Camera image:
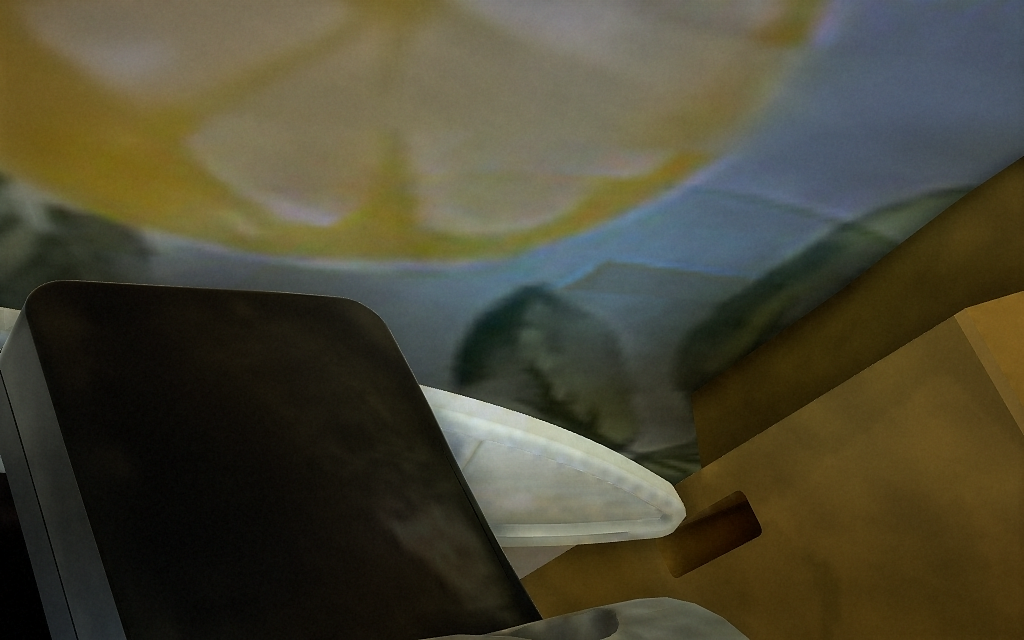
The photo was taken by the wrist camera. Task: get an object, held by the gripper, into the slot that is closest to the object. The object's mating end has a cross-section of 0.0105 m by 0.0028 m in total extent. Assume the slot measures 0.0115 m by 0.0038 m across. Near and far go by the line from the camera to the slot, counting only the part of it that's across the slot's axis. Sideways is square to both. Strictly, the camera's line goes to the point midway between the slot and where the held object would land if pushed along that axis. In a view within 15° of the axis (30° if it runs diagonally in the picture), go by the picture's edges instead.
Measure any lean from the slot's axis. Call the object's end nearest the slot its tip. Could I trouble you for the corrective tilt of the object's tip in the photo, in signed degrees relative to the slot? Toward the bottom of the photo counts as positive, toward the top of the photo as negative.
-22.1°
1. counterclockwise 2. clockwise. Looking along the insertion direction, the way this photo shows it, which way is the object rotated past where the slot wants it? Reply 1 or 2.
1
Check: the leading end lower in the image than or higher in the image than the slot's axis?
Higher
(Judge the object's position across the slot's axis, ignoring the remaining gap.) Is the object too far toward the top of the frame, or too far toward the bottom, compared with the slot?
Too far toward the top
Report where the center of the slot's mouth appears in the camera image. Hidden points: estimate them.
(706, 536)
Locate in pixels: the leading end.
(674, 512)
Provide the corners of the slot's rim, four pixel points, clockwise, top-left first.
(653, 538), (741, 487), (764, 533), (673, 580)
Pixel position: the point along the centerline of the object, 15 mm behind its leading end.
(519, 485)
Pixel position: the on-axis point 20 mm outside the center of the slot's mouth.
(514, 615)
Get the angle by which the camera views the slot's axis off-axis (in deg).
45.8°
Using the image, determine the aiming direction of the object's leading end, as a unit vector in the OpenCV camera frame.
[0.81, 0.21, 0.55]
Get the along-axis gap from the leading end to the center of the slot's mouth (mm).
2.8 mm
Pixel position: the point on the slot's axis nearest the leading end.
(682, 546)
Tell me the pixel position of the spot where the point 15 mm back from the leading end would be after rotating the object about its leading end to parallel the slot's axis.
(529, 568)
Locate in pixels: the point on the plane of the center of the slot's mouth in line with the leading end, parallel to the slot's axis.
(699, 502)
